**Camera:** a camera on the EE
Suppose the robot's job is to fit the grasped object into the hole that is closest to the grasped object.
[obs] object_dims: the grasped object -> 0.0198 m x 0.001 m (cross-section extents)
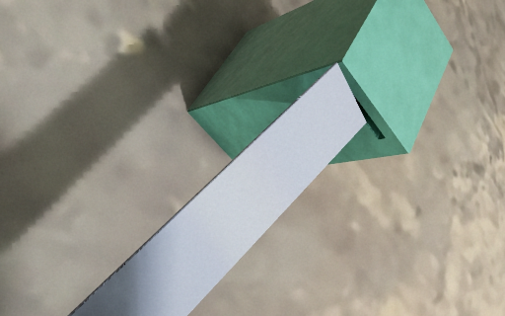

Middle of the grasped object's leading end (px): (351, 93)
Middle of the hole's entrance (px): (363, 113)
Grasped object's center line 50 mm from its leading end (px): (228, 217)
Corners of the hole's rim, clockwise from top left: (339, 87), (347, 85), (385, 138), (377, 139)
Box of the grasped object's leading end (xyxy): [334, 62, 366, 122]
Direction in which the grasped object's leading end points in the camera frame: [0.65, -0.63, 0.43]
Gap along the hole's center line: 4.2 mm
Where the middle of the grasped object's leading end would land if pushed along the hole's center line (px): (356, 83)
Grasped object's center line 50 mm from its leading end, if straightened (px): (270, 242)
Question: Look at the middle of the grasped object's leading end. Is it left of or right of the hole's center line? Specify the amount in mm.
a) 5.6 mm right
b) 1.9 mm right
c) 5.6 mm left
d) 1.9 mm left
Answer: c
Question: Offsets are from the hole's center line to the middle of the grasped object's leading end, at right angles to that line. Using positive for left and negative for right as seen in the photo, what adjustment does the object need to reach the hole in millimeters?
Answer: -5.6 mm
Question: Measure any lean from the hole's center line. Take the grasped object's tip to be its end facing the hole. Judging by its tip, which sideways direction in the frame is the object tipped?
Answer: Right
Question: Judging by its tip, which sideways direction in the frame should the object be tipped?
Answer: Left
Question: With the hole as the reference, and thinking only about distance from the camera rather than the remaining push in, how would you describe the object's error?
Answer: Closer to the camera than the target
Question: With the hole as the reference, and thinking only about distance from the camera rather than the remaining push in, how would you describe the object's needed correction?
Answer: Further from the camera
